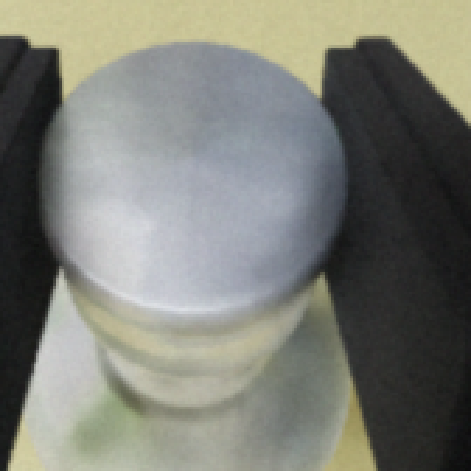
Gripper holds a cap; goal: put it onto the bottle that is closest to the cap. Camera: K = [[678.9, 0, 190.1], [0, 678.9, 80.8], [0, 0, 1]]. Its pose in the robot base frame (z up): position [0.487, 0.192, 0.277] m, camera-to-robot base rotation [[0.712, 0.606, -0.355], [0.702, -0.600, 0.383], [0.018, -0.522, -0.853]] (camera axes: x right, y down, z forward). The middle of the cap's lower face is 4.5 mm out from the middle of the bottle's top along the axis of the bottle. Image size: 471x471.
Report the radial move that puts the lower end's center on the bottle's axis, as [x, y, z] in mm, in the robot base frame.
[0.4, -0.1, 0.0]
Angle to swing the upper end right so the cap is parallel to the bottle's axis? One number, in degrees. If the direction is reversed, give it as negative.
1
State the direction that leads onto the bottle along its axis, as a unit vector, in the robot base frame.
[0.00, 0.00, -1.00]
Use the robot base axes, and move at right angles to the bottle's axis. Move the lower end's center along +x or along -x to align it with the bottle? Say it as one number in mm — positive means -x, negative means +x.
-0.4
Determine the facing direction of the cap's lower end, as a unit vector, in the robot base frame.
[0.06, -0.04, -1.00]
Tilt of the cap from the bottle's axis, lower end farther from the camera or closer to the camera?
Closer
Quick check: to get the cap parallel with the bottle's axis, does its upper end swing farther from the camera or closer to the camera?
Closer
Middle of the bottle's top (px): (192, 265)
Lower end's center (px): (191, 251)
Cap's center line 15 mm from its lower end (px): (192, 193)
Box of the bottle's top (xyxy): [80, 164, 301, 385]
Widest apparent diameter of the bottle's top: 223 px
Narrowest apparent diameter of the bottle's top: 218 px
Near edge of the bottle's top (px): (184, 385)
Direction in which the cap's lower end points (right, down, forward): [-0.01, 0.58, 0.81]
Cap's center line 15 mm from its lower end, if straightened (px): (194, 204)
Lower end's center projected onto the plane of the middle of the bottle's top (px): (190, 262)
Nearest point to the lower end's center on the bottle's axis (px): (192, 253)
